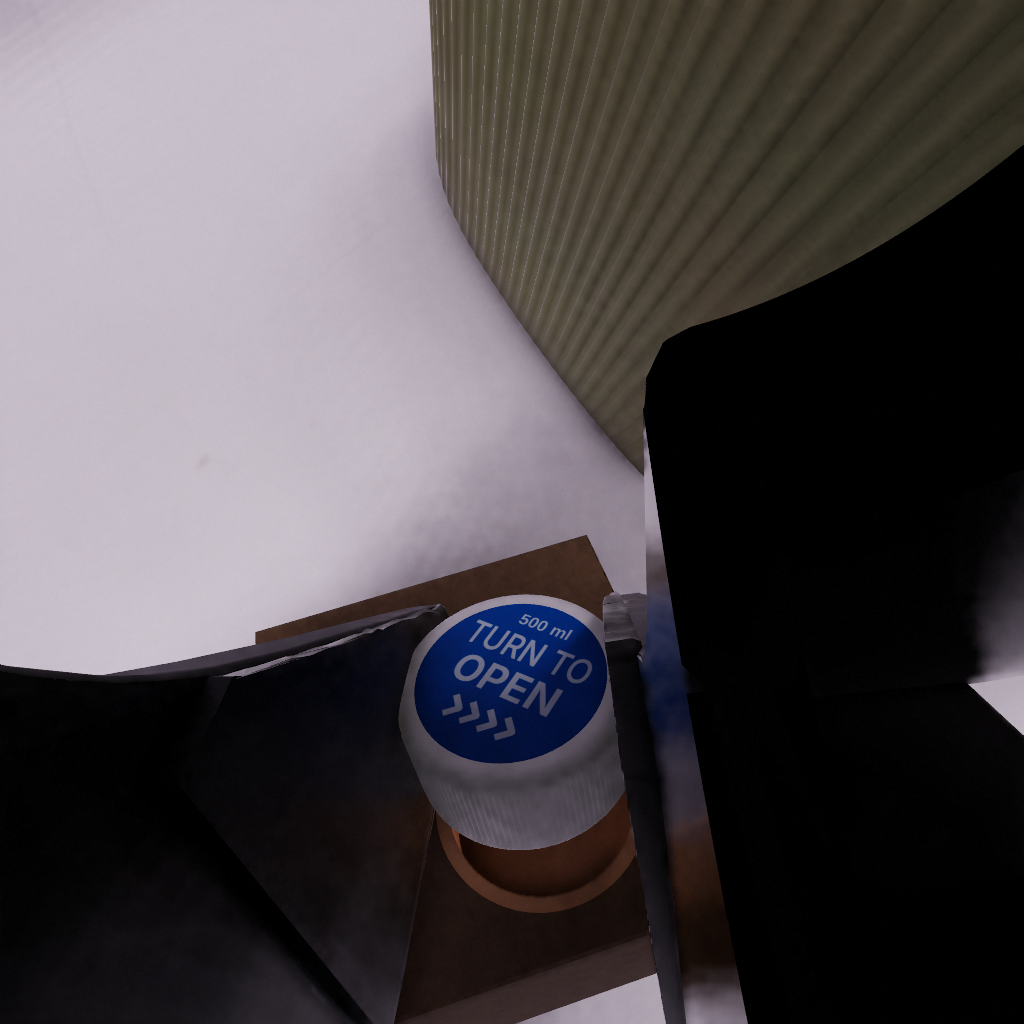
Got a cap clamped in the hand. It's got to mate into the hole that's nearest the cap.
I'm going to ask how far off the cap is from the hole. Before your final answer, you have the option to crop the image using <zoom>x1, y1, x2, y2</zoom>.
<zoom>260, 484, 800, 1024</zoom>
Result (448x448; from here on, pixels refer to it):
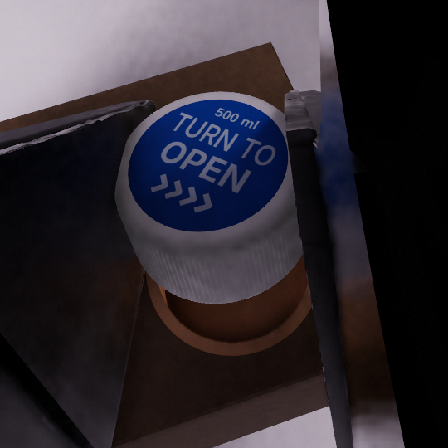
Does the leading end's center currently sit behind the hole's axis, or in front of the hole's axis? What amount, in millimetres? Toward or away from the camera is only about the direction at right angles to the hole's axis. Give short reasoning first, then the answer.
Leading end at (221, 213), hole at (232, 258)
Gap along the axis ≈ 30.0 mm
Pushed straight in, it lands at (238, 282)
Its miss has a component of 24.0 px toward the viewer
Scale that way ≈ 4.82 px/mm
Offset = 24.0 / 4.82 = 5.0 mm
So: 5.0 mm in front
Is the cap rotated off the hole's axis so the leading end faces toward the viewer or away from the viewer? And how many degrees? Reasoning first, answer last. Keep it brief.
Leading end at (221, 213)
10 mm back along its center line: (212, 178)
If it were straight, that would be at (214, 184)
The difference has a component of 6.8 px away from the viewer
At about 5.65 px/mm, that's 6.8 / 5.65 = 1.2 mm
Its tail end leans asin(1.2 / 10) = 7° that way, so its leading end points toward the viewer
So: 7° toward
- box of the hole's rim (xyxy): [157, 189, 309, 342]
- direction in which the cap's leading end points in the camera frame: [0.16, 0.77, 0.62]
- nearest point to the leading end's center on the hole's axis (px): (214, 188)
